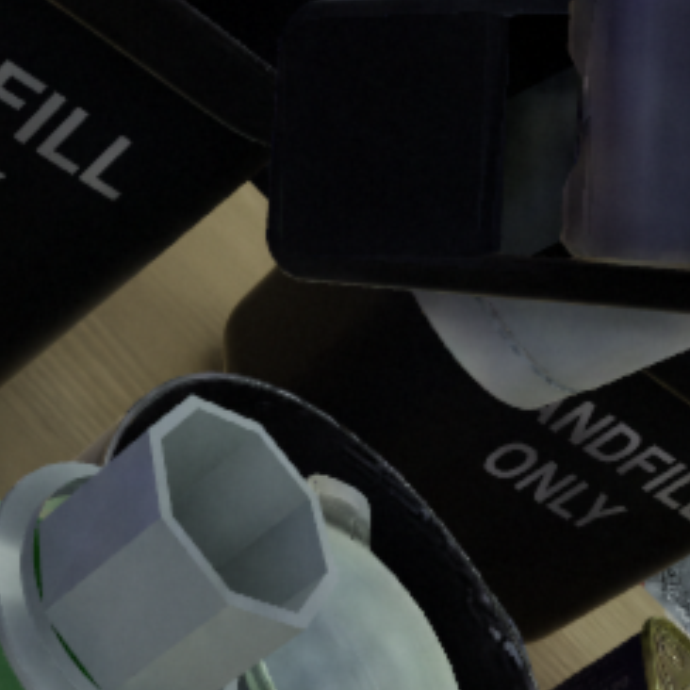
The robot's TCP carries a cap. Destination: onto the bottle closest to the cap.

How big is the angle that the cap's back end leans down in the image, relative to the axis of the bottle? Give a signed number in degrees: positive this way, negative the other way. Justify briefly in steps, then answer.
Leading end at (462, 246)
10 mm back along its center line: (564, 198)
If it were straight, that would be at (549, 174)
The difference has a component of 27.5 px down in the image
At about 12.22 px/mm, that's 27.5 / 12.22 = 2.3 mm
Its back end leans asin(2.3 / 10) = 13° that way, so its leading end points up in the image
So: 13
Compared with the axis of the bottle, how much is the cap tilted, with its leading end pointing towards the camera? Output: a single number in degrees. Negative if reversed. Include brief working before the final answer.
If it were straight, the cap would be seen about 70° from end-on
It's seen about 69° from end-on
Its back end leans 70 - 69 = 1° towards the camera, so its leading end points away from the camera
So: -1
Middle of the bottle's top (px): (245, 505)
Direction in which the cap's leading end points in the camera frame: [-0.77, 0.45, 0.45]
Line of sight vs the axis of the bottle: 56 degrees
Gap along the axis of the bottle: 33.4 mm
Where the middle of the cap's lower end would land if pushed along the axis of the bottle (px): (210, 453)
